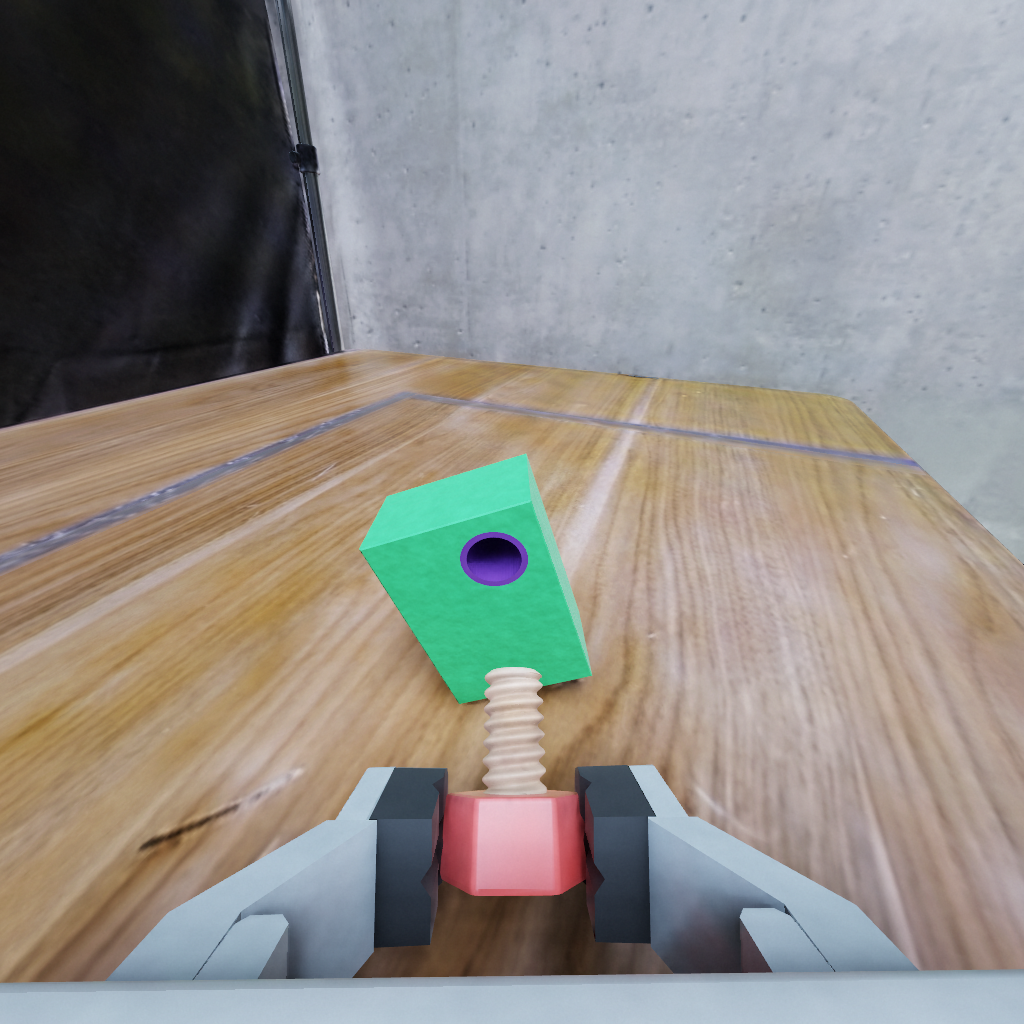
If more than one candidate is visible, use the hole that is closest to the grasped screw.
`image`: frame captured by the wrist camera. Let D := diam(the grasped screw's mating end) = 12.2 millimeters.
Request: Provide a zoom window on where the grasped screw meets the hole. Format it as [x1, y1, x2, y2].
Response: [160, 420, 650, 910]
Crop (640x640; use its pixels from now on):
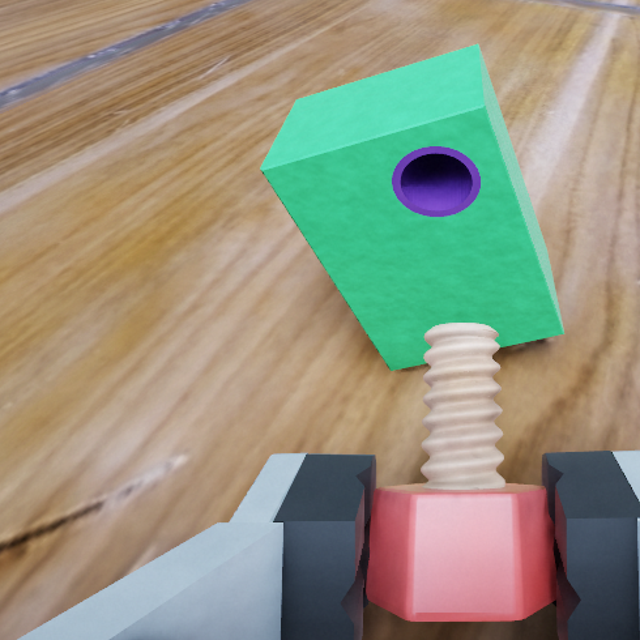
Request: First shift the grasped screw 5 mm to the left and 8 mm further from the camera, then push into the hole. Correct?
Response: No. That move goes the wrong way. Swing the grasped screw's rear end 27° nearer to the camera, pivoting on its leading end. Move the grasped screw 5 mm to the left and 8 mm nearer to the camera. Then push it straight in.
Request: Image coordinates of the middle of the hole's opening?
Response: [436, 183]
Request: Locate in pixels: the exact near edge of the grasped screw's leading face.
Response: [462, 321]
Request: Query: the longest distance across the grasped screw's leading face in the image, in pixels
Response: 74
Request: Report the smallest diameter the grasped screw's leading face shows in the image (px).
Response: 14
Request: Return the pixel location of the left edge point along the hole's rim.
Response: [400, 182]
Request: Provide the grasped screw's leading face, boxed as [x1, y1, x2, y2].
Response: [424, 321, 498, 335]
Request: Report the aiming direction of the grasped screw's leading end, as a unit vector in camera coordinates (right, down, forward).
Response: [0.00, -0.85, 0.53]
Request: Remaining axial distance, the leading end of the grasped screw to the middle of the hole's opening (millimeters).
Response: 29 mm
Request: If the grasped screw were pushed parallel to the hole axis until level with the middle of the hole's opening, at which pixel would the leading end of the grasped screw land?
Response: [460, 213]
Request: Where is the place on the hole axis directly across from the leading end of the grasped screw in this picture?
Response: [431, 295]
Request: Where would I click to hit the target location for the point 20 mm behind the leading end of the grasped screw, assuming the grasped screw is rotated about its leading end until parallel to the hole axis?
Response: [463, 457]
